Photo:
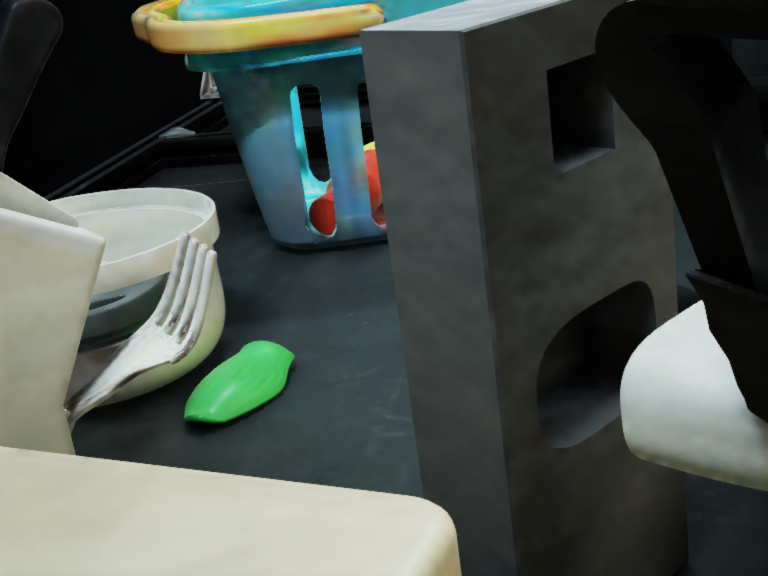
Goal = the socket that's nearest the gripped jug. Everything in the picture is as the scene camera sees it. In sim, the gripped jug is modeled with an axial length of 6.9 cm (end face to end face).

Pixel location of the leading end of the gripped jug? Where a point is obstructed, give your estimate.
(675, 376)
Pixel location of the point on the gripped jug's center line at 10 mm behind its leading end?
(718, 385)
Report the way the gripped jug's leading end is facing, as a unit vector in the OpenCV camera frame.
[-0.69, -0.13, 0.71]
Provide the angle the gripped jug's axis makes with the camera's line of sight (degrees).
59.6 degrees
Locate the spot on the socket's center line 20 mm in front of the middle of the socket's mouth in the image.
(680, 385)
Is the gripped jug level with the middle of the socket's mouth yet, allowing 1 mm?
no
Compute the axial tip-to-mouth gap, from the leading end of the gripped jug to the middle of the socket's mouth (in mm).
19 mm
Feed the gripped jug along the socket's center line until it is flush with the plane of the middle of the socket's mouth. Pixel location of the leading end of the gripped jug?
(600, 358)
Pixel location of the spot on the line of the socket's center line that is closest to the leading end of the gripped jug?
(675, 384)
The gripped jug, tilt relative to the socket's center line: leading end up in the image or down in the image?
down
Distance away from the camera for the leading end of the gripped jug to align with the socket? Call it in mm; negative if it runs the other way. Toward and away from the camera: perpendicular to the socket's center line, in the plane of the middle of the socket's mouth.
1
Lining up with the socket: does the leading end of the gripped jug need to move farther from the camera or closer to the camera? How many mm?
farther, 1 mm
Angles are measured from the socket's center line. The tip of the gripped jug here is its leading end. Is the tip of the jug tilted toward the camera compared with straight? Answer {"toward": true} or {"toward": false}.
{"toward": false}
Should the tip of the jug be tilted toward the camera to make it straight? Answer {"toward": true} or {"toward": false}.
{"toward": true}
